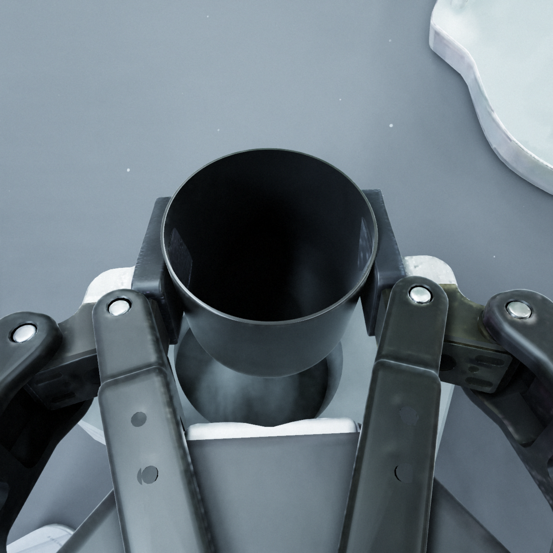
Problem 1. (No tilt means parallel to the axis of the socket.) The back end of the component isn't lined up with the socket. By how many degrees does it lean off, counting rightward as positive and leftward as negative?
-8°
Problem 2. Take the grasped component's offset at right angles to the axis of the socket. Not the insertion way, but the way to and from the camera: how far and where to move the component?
9.9 mm closer to the camera
